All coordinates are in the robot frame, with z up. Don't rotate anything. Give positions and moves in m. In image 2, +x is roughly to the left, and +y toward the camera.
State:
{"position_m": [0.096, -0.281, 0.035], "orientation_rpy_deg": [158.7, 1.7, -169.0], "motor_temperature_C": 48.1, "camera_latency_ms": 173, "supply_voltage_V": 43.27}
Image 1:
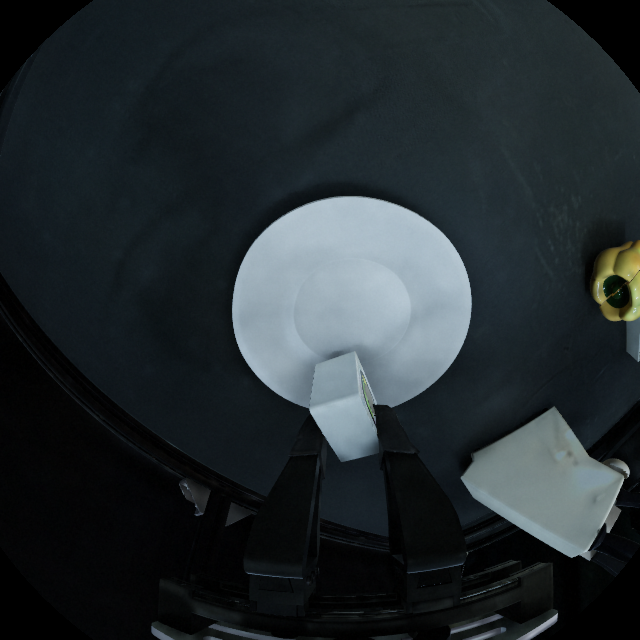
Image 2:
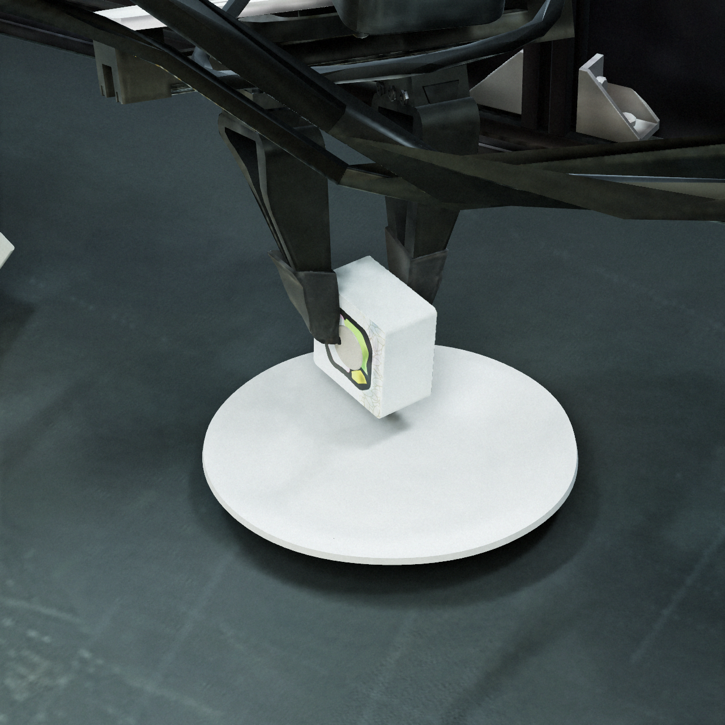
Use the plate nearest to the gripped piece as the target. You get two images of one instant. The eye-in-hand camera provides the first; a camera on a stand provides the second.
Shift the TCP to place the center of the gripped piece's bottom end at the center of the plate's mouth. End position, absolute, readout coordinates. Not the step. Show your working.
Now at [0.096, -0.281, 0.035]
Move by [-0.002, 0.033, -0.003]
x: 0.096 - 0.002 = 0.094
y: -0.281 + 0.033 = -0.248
z: 0.035 - 0.003 = 0.032
Final answer: [0.094, -0.248, 0.032]

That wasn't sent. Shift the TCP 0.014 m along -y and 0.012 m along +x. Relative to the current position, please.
[0.012, -0.014, 0.000]
